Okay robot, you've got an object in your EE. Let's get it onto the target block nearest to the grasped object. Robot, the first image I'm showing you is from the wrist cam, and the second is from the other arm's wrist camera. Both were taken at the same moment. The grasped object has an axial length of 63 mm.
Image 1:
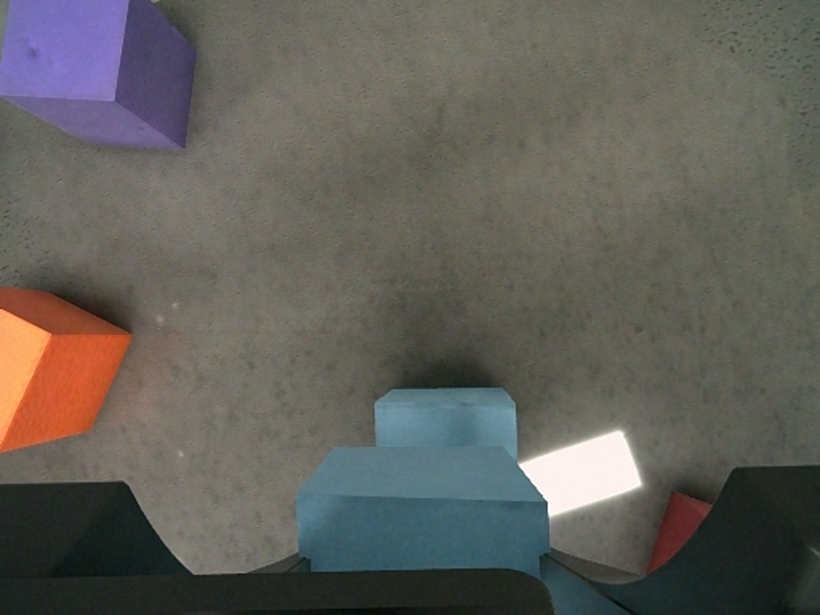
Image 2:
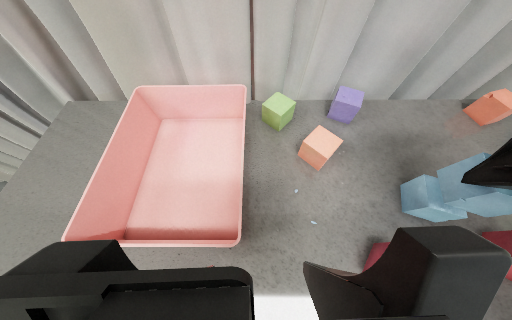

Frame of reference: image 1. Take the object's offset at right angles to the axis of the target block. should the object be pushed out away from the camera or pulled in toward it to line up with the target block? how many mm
pulled in toward the camera, 10.4 mm
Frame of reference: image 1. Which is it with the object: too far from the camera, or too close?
Too far from the camera, 10.4 mm.
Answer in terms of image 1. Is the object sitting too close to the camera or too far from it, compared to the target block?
Too far
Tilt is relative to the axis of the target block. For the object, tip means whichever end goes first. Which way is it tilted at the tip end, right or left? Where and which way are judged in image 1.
left
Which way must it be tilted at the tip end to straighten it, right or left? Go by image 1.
right
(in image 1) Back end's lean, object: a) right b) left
a
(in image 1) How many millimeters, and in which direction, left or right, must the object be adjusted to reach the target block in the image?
7.0 mm, right
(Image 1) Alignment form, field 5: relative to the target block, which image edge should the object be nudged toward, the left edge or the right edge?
Right edge
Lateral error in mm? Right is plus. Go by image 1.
-7.0 mm
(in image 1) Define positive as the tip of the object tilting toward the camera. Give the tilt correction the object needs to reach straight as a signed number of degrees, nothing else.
2
